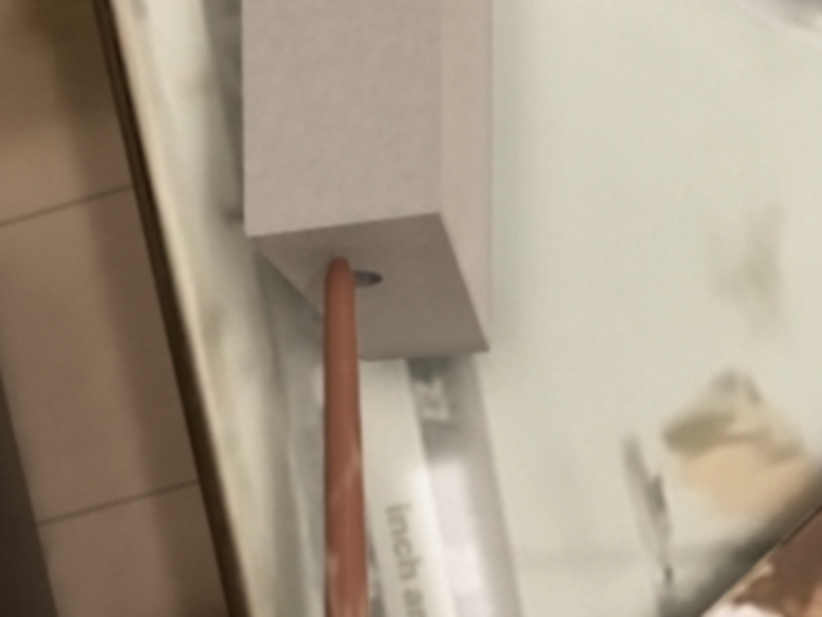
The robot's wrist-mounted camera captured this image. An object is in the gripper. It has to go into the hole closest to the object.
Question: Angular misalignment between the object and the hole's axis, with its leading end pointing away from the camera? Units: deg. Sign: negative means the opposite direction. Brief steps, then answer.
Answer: If it were straight, the object would be seen about 72° from end-on
It's seen about 80° from end-on
Its rear end leans 80 - 72 = 8° farther from the camera, so its leading end points closer to the camera
=> -8

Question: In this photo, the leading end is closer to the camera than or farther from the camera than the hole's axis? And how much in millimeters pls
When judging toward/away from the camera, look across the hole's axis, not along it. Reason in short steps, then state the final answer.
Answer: Leading end at x=338, y=259, hole at x=355, y=279
Gap along the axis ≈ 0.2 mm
Pushed straight in, it lands at x=338, y=257
Its miss has a component of 23.3 px closer to the camera
Scale that way ≈ 3.15 px/mm
Offset = 23.3 / 3.15 = 7.4 mm
=> 7.4 mm closer

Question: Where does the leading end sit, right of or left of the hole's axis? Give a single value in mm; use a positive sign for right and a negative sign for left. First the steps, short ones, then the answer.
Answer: Leading end at x=338, y=259, hole at x=355, y=279
Gap along the axis ≈ 0.2 mm
Pushed straight in, it lands at x=338, y=257
Its miss has a component of 16.2 px left
Scale that way ≈ 9.7 px/mm
Offset = 16.2 / 9.7 = 1.7 mm
=> -1.7
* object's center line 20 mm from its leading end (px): x=343, y=462
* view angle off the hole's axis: 73°
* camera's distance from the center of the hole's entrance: 10.8 cm
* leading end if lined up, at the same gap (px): x=355, y=281
